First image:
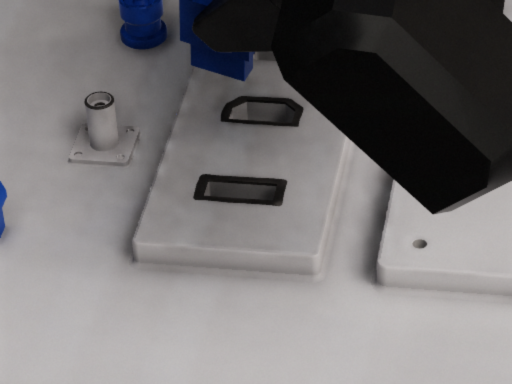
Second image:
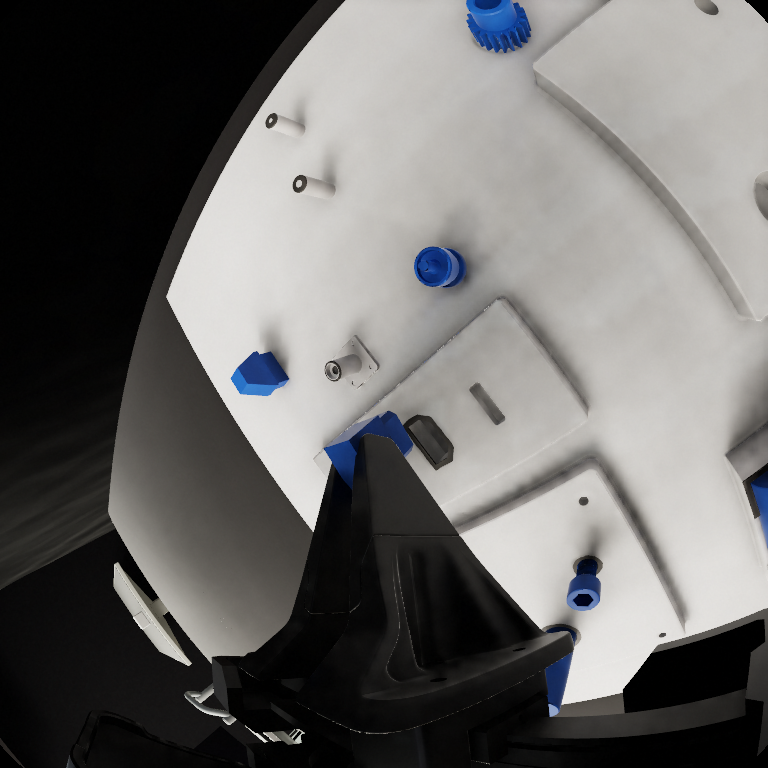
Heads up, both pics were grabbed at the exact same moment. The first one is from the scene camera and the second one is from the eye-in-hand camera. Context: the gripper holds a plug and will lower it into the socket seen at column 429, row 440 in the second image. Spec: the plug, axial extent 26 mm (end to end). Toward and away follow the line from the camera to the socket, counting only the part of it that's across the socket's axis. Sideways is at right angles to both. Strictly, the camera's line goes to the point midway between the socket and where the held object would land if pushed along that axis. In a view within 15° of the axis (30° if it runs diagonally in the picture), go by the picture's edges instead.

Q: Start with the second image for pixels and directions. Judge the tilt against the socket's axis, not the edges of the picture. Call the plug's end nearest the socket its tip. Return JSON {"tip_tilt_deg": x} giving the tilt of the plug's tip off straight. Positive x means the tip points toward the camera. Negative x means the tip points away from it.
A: {"tip_tilt_deg": 8}
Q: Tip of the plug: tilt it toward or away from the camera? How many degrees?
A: Away, 8°
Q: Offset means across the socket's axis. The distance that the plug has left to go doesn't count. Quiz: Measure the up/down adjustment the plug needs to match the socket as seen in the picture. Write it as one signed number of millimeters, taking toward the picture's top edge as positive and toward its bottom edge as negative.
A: -10.4 mm
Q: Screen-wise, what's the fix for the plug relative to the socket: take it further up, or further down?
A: Take it further down on the screen.
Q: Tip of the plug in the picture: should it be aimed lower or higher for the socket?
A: lower
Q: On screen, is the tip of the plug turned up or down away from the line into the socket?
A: up
